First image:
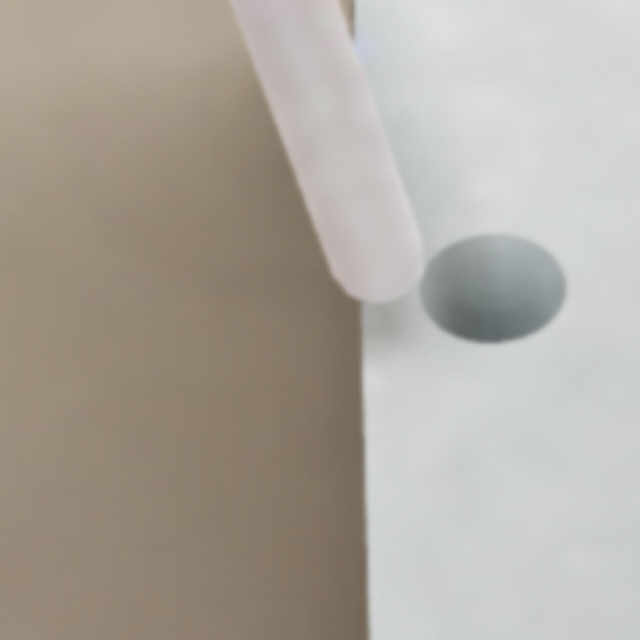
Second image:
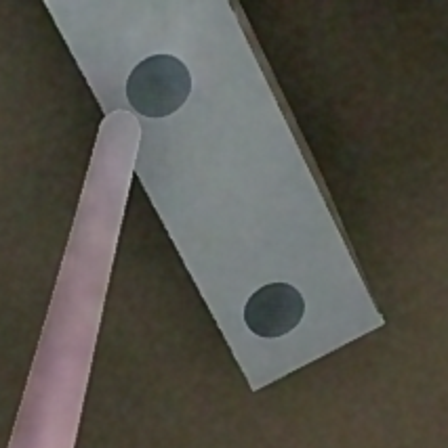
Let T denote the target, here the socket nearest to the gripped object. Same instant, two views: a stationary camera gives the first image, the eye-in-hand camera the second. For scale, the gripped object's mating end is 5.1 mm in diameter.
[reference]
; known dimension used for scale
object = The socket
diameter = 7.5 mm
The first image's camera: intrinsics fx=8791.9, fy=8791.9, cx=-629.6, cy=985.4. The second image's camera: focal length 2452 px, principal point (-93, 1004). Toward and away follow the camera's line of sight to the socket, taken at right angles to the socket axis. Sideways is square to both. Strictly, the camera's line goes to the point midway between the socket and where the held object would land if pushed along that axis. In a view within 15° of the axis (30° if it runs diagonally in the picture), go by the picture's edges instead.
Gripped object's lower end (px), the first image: (386, 284)
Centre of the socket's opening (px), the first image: (492, 288)
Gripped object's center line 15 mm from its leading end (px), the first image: (310, 71)
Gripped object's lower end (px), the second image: (122, 123)
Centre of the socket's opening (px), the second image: (158, 86)
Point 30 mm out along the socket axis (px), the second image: (200, 208)
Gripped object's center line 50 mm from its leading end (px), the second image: (65, 352)
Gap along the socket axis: 2 mm
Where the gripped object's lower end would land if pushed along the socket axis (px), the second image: (120, 117)
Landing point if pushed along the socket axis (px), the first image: (387, 307)
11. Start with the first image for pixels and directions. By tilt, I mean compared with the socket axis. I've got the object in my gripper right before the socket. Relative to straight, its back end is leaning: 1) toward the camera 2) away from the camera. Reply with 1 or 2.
2
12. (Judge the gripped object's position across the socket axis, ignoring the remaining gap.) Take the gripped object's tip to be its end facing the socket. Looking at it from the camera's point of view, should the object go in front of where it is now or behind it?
behind
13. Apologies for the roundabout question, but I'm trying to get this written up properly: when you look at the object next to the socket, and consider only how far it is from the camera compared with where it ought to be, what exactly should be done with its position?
Move it farther from the camera
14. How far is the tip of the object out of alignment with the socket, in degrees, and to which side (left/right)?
13 degrees, right
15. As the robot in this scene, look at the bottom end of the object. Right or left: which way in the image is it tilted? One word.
right
